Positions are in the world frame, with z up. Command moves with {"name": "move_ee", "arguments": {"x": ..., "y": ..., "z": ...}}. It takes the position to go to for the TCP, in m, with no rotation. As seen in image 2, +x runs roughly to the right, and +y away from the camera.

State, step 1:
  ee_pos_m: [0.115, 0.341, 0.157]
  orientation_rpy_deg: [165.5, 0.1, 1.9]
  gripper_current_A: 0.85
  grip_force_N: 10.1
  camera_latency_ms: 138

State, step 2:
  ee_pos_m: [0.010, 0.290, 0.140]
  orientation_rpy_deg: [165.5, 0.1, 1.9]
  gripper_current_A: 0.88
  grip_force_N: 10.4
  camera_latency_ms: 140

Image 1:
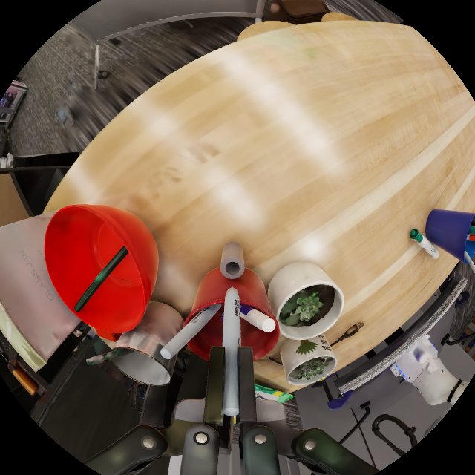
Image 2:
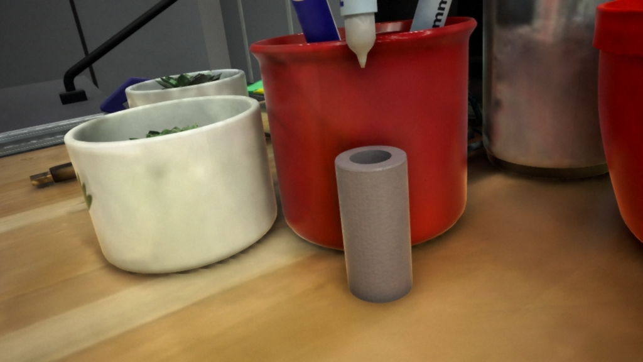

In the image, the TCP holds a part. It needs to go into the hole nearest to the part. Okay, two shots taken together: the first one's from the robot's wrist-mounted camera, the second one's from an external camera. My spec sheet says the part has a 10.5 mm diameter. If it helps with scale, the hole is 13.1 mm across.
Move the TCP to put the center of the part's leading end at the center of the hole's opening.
{"name": "move_ee", "arguments": {"x": 0.010, "y": 0.286, "z": 0.113}}

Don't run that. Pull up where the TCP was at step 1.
[0.115, 0.341, 0.157]

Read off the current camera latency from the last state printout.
140 ms

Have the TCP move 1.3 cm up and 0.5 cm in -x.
{"name": "move_ee", "arguments": {"x": 0.005, "y": 0.290, "z": 0.153}}
